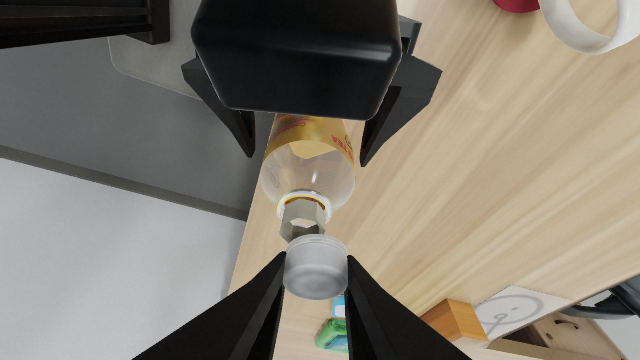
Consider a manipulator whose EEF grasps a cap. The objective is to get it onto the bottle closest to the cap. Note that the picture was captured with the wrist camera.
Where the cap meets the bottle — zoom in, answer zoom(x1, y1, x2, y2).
zoom(240, 180, 380, 320)
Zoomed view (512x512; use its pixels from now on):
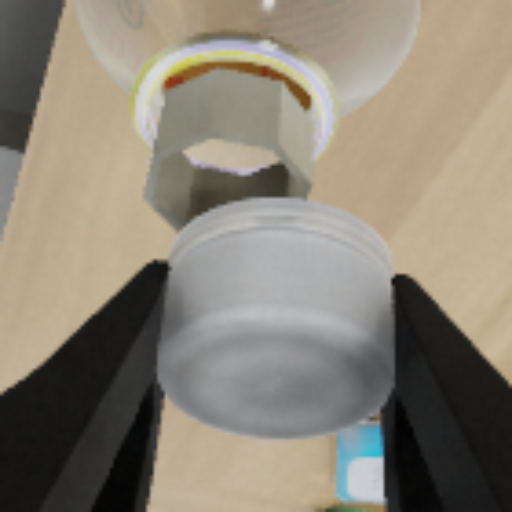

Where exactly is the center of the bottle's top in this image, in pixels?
(226, 191)

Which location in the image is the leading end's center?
(280, 270)

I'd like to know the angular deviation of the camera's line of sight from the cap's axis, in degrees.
55°

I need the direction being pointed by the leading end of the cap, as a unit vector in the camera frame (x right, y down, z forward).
[0.03, -0.60, 0.80]

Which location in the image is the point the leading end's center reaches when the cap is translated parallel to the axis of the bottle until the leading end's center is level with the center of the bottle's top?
(282, 215)

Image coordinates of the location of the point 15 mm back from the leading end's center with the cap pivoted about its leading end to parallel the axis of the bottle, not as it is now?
(276, 378)

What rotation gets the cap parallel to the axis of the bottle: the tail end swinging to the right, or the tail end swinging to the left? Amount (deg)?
0°

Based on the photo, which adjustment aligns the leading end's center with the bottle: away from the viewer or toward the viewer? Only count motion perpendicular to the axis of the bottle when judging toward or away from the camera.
Toward

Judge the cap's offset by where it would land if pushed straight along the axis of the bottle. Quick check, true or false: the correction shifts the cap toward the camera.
True
